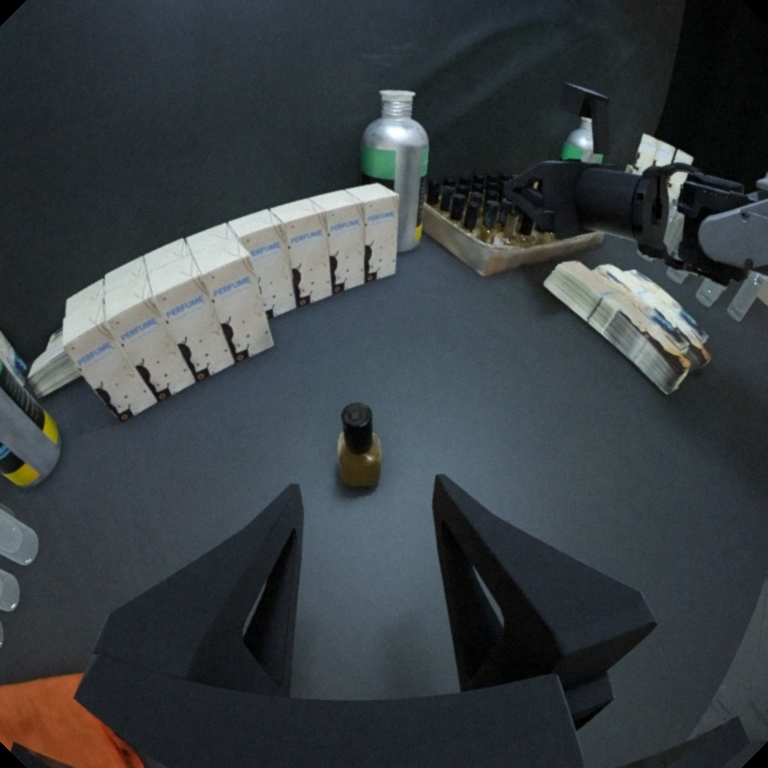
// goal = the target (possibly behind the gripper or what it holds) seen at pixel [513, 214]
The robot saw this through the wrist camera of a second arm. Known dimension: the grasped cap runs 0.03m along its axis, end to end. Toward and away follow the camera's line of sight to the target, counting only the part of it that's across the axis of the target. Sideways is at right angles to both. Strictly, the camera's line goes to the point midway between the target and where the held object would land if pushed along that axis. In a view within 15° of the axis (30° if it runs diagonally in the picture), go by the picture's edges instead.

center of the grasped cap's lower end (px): (513, 200)
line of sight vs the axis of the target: 69 degrees
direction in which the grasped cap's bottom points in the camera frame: [-0.01, 0.60, 0.80]
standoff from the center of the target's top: 15.4 mm
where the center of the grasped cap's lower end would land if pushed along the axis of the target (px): (510, 213)
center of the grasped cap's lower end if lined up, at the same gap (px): (516, 202)
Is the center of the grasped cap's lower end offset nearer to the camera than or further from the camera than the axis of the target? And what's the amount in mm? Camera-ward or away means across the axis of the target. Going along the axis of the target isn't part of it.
Can't tell exactly from this view: probably between 9.0 mm nearer and 5.0 mm further. I'd look again from closer, or from another side.
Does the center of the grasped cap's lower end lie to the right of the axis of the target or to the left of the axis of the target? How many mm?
left, 3.5 mm
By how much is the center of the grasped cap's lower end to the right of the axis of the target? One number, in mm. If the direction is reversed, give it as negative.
-3.5
